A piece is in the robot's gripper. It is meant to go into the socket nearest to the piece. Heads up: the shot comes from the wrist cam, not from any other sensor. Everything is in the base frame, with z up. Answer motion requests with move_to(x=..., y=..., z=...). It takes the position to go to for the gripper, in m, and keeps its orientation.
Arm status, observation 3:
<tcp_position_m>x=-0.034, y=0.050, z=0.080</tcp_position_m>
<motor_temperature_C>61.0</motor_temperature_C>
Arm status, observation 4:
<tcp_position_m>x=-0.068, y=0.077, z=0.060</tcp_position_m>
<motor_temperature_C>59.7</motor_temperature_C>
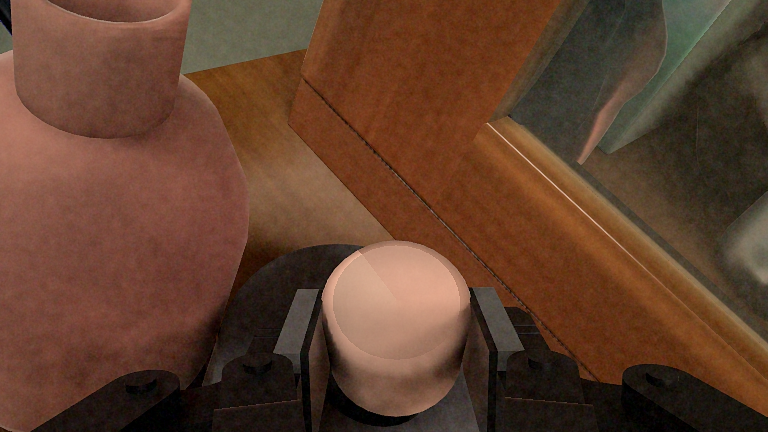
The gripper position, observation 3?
x=-0.034, y=0.050, z=0.080
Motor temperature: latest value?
59.7 C
